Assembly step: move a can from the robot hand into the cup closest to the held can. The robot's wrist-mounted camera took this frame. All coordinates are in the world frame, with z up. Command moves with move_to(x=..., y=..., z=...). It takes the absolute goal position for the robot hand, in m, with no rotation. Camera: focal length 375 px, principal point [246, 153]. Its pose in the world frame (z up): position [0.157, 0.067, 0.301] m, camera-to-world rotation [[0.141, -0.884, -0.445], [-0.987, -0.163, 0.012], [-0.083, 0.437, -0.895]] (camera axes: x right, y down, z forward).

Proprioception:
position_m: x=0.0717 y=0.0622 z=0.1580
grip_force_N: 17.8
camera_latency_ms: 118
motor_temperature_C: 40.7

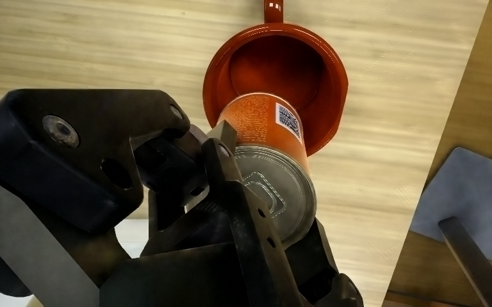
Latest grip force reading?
17.8 N
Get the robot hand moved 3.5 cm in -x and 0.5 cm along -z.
move_to(x=0.0367, y=0.0622, z=0.1530)
